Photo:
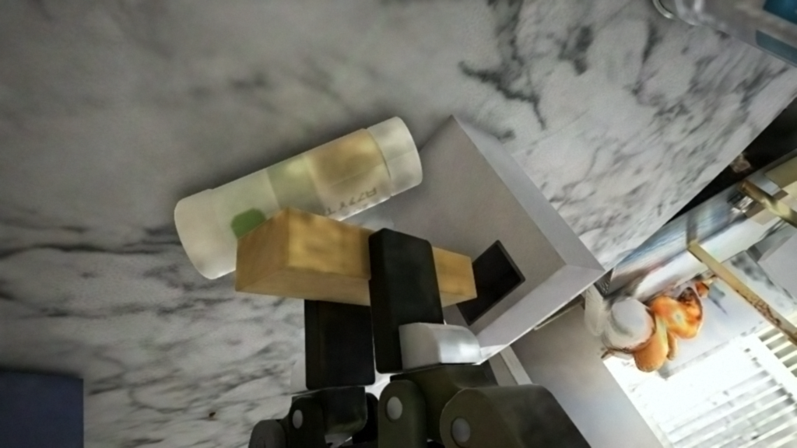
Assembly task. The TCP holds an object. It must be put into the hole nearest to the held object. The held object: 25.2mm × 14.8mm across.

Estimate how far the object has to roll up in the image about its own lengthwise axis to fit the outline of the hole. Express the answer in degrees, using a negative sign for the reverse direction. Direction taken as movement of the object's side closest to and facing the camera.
21
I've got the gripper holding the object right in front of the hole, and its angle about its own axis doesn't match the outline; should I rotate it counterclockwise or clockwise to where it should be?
Rotate it 21° counterclockwise.
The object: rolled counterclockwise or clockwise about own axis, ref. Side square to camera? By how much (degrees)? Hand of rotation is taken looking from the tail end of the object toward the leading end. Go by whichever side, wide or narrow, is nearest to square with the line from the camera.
23° counterclockwise
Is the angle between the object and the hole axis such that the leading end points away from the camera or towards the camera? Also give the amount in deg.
0°
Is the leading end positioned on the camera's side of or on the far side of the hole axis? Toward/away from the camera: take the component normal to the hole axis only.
Far side
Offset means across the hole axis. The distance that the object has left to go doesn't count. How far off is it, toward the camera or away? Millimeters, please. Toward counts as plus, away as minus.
-4.7 mm
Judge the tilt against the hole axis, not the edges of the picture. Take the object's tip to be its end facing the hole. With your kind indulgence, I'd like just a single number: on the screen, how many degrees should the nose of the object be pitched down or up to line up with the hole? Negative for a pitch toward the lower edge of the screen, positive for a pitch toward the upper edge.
+5°
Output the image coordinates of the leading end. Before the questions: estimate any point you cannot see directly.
[446, 285]
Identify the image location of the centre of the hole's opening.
[483, 283]
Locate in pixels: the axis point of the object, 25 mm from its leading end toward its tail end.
[398, 276]
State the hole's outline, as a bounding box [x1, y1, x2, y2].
[449, 243, 521, 322]
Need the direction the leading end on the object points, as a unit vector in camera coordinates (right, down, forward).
[0.70, 0.21, 0.68]
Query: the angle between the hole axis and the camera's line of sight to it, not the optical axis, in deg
34
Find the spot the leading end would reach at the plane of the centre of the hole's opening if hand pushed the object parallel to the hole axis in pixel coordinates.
[473, 287]
